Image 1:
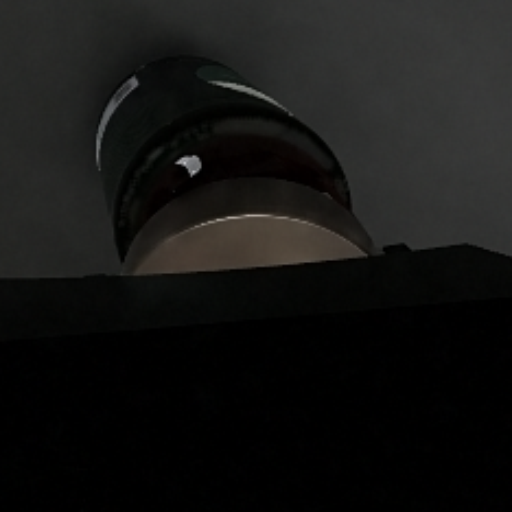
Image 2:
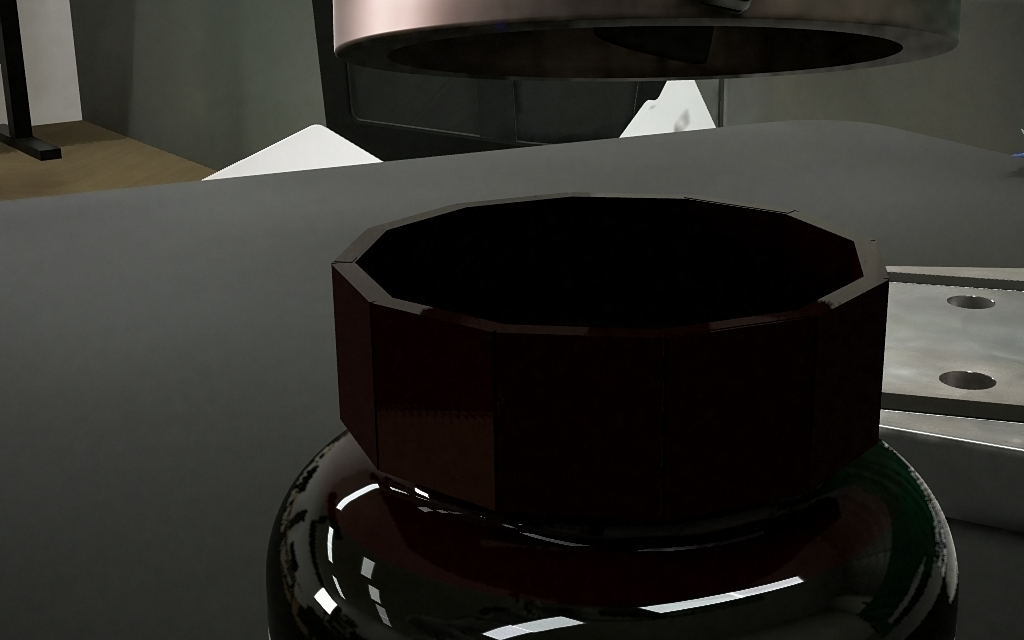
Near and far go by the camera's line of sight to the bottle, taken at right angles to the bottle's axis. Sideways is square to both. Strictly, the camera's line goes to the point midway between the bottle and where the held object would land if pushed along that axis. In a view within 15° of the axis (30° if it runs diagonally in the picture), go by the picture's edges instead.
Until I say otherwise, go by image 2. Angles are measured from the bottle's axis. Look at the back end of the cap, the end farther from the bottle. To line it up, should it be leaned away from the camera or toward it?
Toward it
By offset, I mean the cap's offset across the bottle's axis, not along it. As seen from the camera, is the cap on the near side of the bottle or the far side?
far
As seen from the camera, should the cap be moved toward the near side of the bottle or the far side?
near
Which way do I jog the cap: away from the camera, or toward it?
toward
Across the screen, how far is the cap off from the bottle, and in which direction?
2.7 mm to the right
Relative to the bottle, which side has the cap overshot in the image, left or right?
Right
